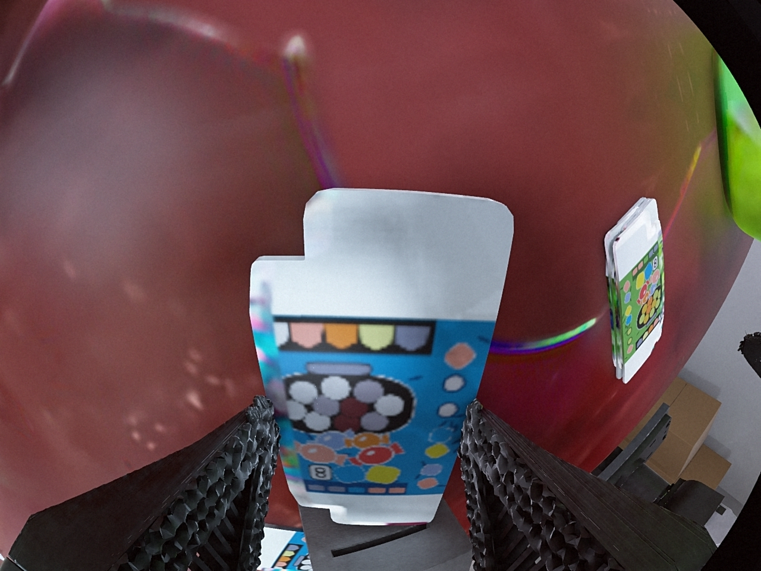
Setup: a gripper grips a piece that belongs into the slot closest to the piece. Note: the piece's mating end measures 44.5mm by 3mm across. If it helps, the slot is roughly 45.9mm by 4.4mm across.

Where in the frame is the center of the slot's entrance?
(381, 540)

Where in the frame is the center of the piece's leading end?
(382, 522)

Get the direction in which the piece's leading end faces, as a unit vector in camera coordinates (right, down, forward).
[-0.05, 0.91, 0.41]

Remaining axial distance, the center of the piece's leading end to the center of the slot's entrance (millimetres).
5.9 mm

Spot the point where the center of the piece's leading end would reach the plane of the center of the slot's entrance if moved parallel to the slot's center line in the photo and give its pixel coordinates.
(383, 528)

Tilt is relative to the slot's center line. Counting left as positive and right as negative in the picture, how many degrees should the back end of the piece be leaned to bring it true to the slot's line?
7°

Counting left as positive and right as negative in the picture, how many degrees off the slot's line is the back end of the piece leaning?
-7°

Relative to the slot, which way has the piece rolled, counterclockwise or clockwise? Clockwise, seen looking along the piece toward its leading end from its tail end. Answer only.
Clockwise

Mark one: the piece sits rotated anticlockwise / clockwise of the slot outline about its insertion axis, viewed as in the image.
clockwise

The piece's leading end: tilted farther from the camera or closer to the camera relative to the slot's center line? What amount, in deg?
Farther, 6°

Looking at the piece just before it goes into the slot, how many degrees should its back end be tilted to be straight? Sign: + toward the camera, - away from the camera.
-6°

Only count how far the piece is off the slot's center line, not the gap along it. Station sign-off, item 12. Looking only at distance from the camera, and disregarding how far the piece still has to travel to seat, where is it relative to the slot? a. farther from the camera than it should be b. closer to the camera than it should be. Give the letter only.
a
